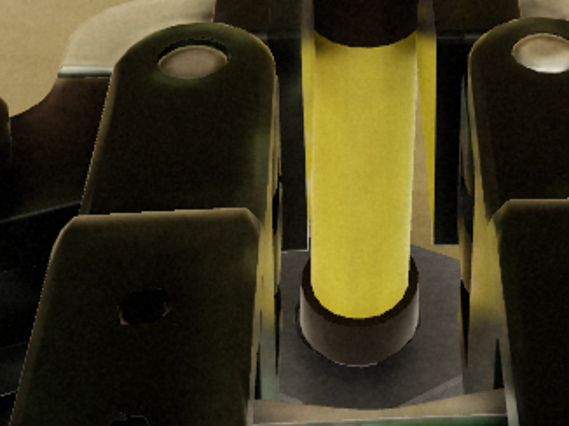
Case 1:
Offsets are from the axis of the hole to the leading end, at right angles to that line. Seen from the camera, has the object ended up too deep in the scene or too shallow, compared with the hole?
Too shallow
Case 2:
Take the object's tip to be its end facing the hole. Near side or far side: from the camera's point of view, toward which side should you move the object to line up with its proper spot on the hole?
Far side
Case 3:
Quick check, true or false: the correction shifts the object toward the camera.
False
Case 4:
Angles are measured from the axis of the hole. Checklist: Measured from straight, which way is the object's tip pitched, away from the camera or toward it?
The tip is pitched 9.2° away from the camera.
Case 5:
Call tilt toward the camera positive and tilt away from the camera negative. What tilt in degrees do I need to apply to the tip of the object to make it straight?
+9.2°
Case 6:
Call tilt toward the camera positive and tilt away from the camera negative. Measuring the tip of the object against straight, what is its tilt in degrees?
-9.2°
